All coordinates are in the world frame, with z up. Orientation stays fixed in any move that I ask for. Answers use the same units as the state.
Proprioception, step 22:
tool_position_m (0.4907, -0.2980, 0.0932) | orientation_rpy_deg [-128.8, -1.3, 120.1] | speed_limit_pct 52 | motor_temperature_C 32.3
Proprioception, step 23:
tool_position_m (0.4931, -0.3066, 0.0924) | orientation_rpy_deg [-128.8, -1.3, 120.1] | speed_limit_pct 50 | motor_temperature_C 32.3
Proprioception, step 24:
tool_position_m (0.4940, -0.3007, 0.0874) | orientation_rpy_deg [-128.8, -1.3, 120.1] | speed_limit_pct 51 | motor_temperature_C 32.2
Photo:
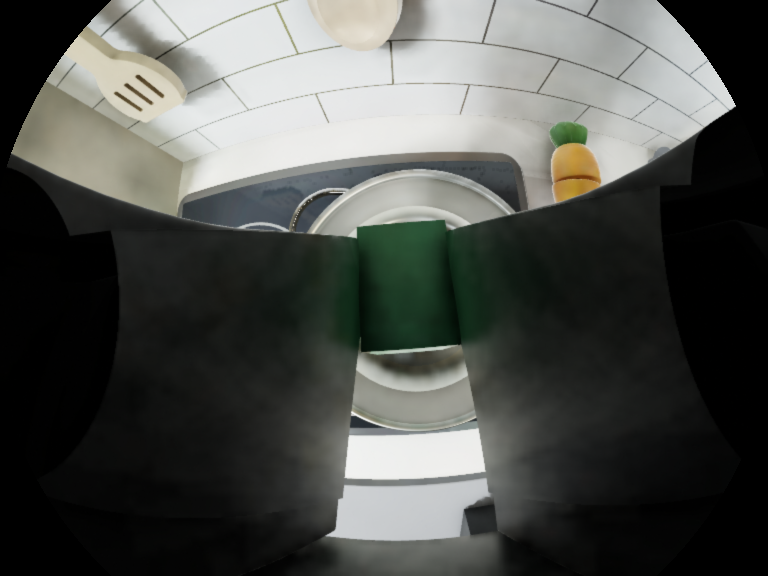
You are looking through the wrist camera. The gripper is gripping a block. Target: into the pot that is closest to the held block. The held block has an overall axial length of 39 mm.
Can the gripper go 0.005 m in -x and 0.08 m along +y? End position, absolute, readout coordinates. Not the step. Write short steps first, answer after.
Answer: Now at (0.4940, -0.3007, 0.0874)
Move by (-0.0050, 0.0800, 0.0000)
x: 0.4940 - 0.0050 = 0.4890
y: -0.3007 + 0.0800 = -0.2207
z: 0.0874 + 0.0000 = 0.0874
Answer: (0.4890, -0.2207, 0.0874)
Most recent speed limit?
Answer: 51%
